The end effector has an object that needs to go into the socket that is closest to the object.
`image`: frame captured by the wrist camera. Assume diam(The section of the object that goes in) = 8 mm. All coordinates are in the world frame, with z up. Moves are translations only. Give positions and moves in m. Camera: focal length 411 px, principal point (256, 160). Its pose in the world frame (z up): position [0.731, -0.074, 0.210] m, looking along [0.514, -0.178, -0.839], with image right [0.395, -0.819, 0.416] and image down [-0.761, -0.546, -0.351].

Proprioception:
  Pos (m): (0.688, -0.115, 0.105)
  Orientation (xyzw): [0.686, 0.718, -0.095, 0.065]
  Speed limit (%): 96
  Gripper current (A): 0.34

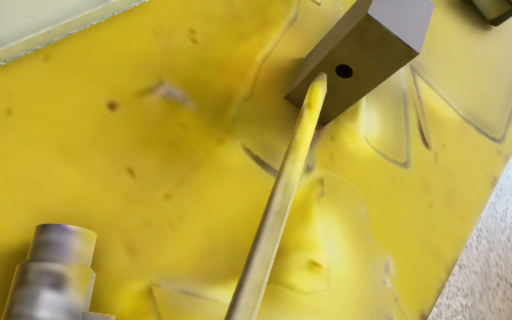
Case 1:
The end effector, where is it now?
(0.688, -0.115, 0.105)
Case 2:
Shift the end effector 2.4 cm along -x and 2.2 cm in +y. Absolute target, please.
(0.664, -0.093, 0.105)
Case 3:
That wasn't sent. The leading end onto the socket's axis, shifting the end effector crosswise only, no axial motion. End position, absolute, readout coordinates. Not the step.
(0.688, -0.125, 0.101)
